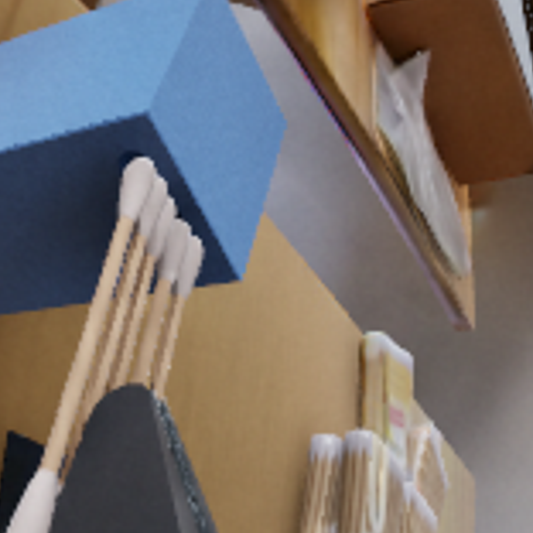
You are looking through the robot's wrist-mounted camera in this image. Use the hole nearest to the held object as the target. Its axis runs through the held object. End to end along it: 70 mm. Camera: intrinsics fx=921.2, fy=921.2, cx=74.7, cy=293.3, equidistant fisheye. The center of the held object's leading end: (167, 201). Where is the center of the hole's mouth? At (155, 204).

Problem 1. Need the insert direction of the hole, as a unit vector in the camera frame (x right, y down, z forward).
[0.33, -0.71, 0.62]
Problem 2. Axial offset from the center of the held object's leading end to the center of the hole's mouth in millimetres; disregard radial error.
2.1 mm
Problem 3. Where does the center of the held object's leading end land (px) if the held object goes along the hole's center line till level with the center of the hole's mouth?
(171, 192)
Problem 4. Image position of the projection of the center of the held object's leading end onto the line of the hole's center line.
(152, 213)
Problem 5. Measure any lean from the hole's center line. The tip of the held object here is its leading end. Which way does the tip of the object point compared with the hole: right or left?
Left
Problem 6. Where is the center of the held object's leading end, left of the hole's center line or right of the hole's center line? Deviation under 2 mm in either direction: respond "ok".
ok
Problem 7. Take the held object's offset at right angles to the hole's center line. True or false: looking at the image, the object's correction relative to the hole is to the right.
False
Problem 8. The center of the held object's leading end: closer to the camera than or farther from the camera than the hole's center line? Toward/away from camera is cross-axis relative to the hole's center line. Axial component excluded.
closer
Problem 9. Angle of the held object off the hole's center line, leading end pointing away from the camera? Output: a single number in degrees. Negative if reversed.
4
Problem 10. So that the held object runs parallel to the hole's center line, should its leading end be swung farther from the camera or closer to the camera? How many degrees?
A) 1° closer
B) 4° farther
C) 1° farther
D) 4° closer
D
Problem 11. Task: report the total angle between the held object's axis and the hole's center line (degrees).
6°
